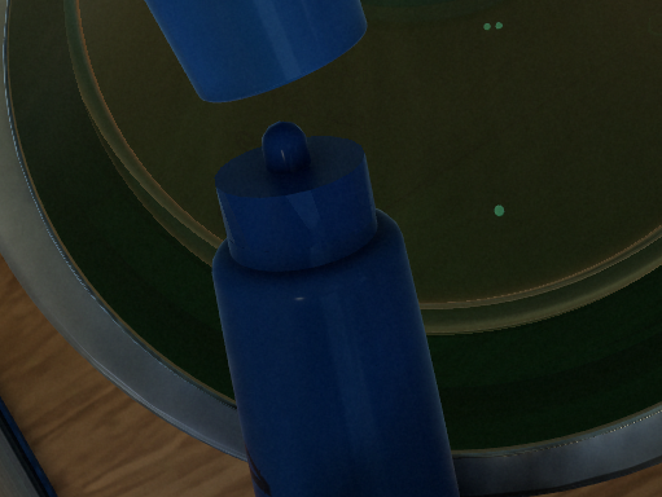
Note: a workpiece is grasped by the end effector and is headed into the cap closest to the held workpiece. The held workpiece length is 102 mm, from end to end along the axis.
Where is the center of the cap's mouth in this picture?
x=283, y=60
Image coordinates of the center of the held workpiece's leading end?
x=279, y=122
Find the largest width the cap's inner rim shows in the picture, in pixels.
165
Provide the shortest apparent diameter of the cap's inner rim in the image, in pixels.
40
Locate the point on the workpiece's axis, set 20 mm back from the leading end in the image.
x=325, y=341
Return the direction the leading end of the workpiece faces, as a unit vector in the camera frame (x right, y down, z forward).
[-0.21, -0.93, -0.29]
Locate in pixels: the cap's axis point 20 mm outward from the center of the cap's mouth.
x=376, y=276
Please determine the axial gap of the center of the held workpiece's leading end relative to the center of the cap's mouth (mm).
4.6
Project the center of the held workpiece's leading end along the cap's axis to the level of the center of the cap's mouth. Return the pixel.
x=257, y=71
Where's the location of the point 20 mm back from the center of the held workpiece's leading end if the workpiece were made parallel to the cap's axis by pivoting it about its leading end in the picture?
x=372, y=331
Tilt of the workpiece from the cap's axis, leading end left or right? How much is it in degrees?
11 degrees right
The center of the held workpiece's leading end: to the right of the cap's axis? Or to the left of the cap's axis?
left
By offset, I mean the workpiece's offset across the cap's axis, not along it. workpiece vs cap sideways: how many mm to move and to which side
2.2 mm, right
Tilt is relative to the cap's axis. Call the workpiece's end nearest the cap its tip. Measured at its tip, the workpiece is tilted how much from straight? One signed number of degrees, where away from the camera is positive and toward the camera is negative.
-2°
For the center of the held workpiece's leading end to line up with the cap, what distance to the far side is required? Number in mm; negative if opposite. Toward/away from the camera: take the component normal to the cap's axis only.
-0.3
